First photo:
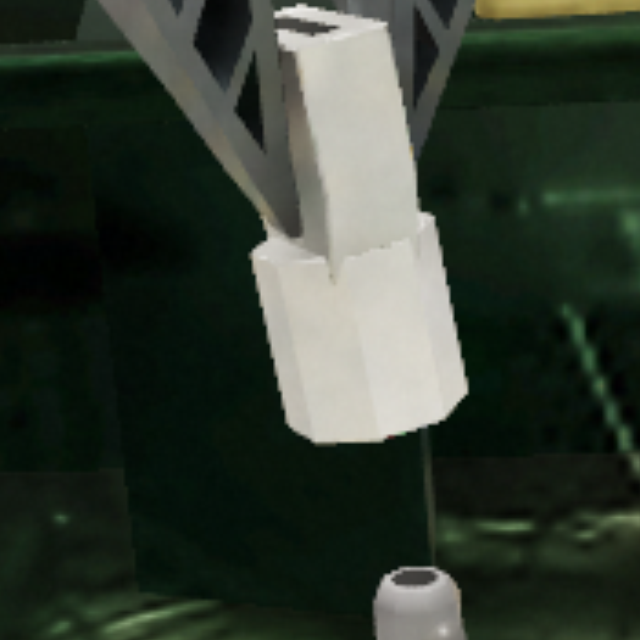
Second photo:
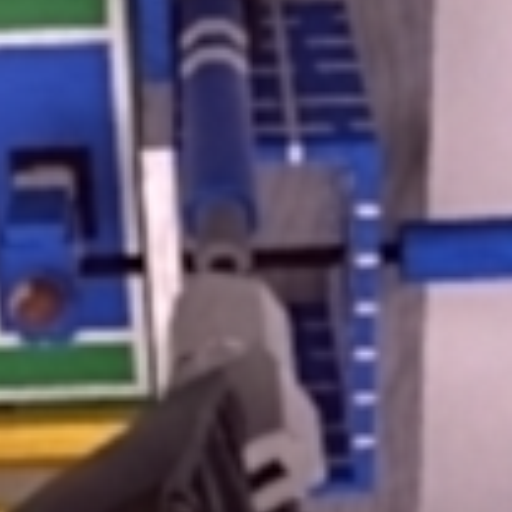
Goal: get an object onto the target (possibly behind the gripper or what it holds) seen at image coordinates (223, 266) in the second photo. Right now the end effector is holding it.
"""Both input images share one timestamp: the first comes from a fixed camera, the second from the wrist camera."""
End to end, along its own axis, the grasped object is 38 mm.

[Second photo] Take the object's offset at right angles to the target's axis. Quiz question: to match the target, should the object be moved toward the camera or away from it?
Away from it
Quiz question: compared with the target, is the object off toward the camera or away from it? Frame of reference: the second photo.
Toward it
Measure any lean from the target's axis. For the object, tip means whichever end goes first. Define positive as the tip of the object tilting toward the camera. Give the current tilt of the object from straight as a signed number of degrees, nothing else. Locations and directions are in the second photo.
-7
